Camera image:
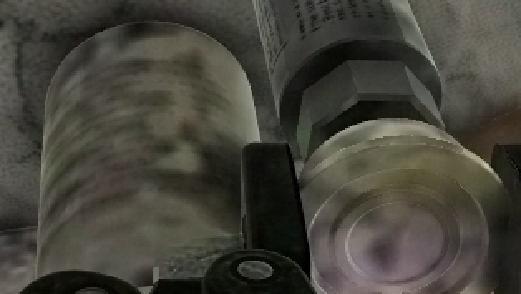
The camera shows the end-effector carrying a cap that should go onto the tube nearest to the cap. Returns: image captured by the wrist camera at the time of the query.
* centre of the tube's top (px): [374, 147]
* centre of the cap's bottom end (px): [385, 196]
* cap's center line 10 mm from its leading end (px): [394, 234]
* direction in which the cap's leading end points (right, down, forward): [0.01, -0.51, 0.86]
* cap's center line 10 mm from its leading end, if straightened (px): [399, 240]
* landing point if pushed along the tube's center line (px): [371, 150]
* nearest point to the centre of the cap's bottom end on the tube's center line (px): [388, 193]
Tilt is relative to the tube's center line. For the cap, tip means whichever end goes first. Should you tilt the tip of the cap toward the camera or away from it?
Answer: toward
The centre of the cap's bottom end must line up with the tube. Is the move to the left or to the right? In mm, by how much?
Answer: right, 1 mm
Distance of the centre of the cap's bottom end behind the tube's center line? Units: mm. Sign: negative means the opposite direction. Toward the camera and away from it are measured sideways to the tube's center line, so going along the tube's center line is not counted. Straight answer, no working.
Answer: 0
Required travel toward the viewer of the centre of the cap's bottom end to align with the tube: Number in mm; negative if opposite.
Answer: 0
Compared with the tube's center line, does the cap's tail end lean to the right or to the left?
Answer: left
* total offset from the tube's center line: 1 mm
